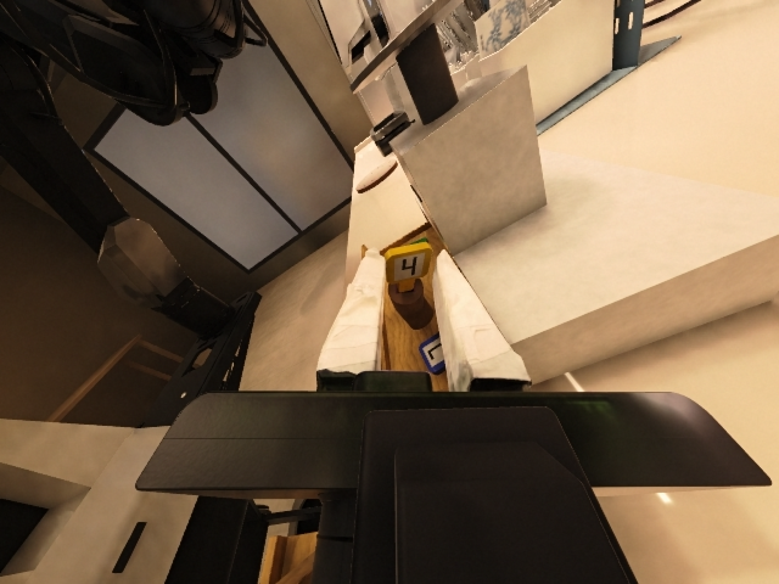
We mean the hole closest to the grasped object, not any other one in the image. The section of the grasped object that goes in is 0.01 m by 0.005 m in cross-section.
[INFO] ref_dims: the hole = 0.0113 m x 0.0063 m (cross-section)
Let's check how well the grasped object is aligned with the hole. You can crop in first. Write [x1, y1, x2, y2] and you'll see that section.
[340, 210, 470, 340]
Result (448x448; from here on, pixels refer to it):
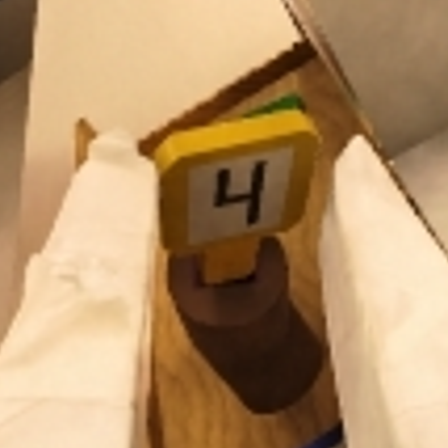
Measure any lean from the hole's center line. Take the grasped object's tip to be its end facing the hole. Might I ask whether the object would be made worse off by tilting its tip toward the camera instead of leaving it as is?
Yes
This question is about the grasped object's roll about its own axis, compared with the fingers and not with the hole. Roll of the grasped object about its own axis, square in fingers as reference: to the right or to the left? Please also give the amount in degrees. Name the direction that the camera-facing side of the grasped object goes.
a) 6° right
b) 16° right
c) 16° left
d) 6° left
b
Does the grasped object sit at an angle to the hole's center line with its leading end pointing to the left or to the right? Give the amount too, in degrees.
Left, 10°
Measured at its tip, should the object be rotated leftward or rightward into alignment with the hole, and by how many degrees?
Rightward, 10°
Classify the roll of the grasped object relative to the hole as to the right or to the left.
Right
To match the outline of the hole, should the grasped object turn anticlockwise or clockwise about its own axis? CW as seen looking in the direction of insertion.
Clockwise
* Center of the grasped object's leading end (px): (225,275)
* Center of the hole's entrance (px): (225,268)
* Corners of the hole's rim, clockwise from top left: (196,257), (253,251), (255,281), (198,286)
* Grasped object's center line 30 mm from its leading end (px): (235,171)
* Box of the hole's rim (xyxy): [196, 251, 255, 286]
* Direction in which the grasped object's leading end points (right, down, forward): [0.00, 0.55, 0.84]
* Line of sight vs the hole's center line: 24°
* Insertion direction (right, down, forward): [0.15, 0.38, 0.91]
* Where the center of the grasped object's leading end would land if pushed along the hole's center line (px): (226,279)
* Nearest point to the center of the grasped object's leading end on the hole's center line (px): (224,264)
